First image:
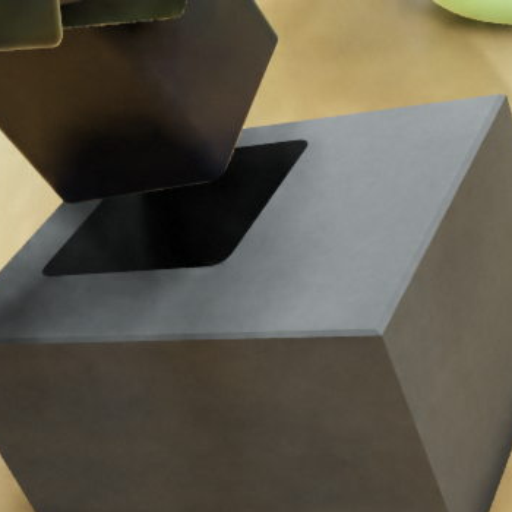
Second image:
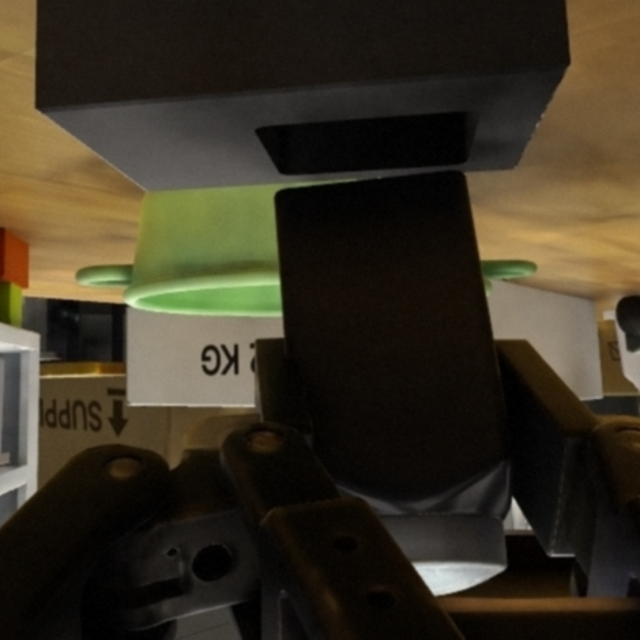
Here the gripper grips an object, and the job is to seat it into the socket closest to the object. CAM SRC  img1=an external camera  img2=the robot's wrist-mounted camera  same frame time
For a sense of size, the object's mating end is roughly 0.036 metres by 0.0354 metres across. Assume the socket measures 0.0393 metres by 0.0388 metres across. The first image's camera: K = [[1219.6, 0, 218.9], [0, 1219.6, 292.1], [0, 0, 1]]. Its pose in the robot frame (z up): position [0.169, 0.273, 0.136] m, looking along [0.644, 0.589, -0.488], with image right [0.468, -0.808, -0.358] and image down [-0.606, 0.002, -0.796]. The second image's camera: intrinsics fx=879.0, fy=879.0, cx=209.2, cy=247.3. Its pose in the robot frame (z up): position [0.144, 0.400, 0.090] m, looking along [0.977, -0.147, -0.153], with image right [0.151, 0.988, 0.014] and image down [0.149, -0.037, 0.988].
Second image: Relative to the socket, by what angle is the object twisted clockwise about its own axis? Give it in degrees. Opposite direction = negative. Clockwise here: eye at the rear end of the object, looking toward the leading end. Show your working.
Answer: Across its leading end, its midline runs from (284, 227) to (462, 208)
Matched to the socket, that would run from (284, 227) to (462, 208)
So it's rolled about 0°
=> 0
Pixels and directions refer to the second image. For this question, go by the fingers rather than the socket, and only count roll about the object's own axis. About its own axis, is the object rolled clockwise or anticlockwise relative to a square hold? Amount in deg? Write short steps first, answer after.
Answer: Across its leading end, its midline runs from (284, 227) to (462, 208)
Square in the fingers, that would run from (283, 219) to (459, 216)
So it's rolled about 11° anticlockwise
=> 11° anticlockwise
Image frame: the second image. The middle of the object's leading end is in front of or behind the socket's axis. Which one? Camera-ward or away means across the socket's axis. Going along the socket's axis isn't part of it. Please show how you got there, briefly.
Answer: The second image: leading end at (371, 218), socket at (368, 147)
The first image: leading end at (171, 120), socket at (175, 206)
Let g be the gap along the axis, d the offset away from the second image's camera, and s the offset to the right in the second image
s ≈ 0.1 mm
In the second image it looks 14.2 mm out along the axis: 0.97 g + 0.26 d = 14.2
In the first image it looks 5.6 mm across the axis (right is positive): 0.65 d - 0.76 s = 5.6
Solving: g = 12.3 mm, d = 8.7 mm
=> Behind
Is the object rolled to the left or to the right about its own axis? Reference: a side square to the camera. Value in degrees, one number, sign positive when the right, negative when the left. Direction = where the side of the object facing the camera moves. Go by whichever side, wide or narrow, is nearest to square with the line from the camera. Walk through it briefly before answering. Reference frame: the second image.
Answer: Across its leading end, its midline runs from (284, 227) to (462, 208)
Square to the camera, that would run from (284, 226) to (462, 209)
So it's rolled about 1° to the left
=> -1
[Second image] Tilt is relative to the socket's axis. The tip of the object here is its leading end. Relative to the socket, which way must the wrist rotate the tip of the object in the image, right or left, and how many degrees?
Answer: Right, 3 degrees
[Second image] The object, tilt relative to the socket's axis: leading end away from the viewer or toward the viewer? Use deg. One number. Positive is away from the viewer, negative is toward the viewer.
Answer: 15
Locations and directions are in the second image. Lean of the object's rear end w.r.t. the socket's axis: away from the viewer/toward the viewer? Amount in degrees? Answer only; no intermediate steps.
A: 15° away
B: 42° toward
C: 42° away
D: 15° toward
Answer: D
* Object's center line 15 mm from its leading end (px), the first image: (125, 58)
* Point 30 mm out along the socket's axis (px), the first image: (107, 55)
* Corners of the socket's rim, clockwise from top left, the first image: (137, 159), (313, 137), (223, 265), (35, 277)
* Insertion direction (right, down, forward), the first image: [0.36, 0.80, 0.49]
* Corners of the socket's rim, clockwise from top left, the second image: (252, 127), (482, 109), (466, 164), (281, 176)
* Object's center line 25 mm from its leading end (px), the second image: (383, 336)
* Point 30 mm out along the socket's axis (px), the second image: (374, 301)
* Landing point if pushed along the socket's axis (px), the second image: (369, 158)
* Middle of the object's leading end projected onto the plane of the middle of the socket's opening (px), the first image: (197, 179)
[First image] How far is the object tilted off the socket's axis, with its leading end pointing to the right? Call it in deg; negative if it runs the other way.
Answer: 11
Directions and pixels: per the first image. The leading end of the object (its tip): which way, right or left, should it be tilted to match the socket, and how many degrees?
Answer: Left, 11°
